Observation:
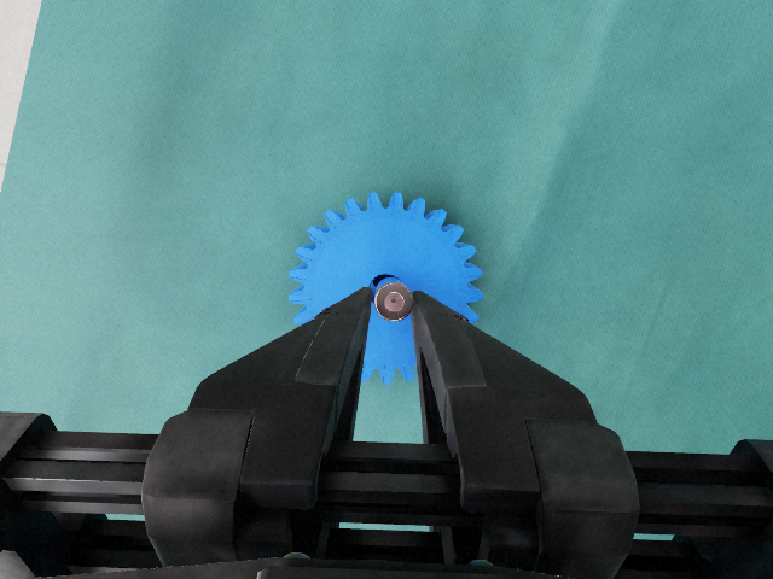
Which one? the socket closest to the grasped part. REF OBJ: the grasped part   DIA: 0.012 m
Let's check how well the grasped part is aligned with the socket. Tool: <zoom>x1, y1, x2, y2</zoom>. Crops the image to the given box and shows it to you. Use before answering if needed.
<zoom>330, 220, 460, 350</zoom>
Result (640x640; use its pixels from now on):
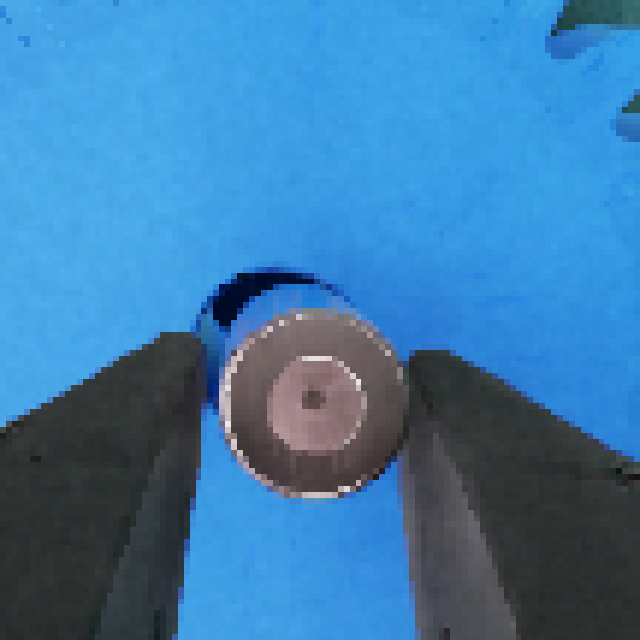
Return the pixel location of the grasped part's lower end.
[297, 356]
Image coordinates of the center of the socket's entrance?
[276, 351]
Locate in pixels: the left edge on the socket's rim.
[195, 351]
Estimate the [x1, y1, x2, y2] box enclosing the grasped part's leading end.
[225, 284, 369, 427]
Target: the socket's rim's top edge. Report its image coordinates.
[276, 271]
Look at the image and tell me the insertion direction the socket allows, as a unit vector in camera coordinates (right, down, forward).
[-0.01, -0.15, 0.99]
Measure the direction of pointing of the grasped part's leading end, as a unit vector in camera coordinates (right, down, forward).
[-0.01, -0.05, 1.00]
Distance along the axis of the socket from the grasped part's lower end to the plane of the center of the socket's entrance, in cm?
Can't tell exactly from nearly end-on: roughly 0.00 to 1.00 cm. A look from the side would help.
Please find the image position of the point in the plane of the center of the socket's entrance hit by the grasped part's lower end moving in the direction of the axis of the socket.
[296, 349]
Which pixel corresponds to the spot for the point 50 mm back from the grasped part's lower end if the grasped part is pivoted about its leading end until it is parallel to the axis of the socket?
[313, 479]
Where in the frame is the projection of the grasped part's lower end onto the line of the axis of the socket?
[277, 357]
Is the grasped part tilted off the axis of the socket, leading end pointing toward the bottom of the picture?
Yes
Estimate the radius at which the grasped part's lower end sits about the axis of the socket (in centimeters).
0.17 cm
